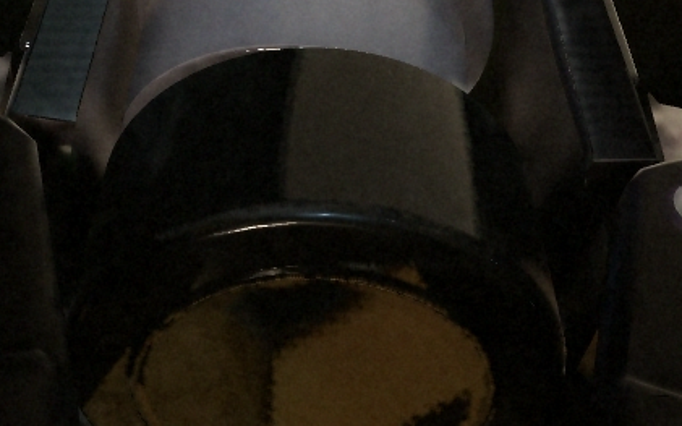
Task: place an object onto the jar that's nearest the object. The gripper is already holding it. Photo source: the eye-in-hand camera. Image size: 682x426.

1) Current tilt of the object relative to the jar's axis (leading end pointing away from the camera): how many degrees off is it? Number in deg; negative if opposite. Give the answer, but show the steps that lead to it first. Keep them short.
If it were straight, the object would be seen about 58° from end-on
It's seen about 46° from end-on
Its tail end leans 58 - 46 = 12° towards the camera, so its leading end points away from the camera
Answer: +12

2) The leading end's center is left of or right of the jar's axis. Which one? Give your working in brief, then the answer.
Leading end at x=316, y=219, jar at x=295, y=169
Gap along the axis ≈ 6.4 mm
Pushed straight on, it lands at x=319, y=169
Its miss has a component of 23.7 px right
Scale that way ≈ 9.27 px/mm
Offset = 23.7 / 9.27 = 2.6 mm
Answer: Right

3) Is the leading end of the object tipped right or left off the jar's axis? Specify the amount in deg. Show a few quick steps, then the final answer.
Leading end at x=316, y=219
20 mm back along its center line: x=312, y=384
If it were straight, that would be at x=308, y=408
The difference has a component of 2.9 px right
At about 11.26 px/mm, that's 2.9 / 11.26 = 0.3 mm
Its tail end leans asin(0.3 / 20) = 1° that way, so its leading end points left
Answer: 1° left
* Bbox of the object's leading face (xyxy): [102, 45, 531, 351]
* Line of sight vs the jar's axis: 55°
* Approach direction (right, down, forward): [0.04, -0.77, 0.63]
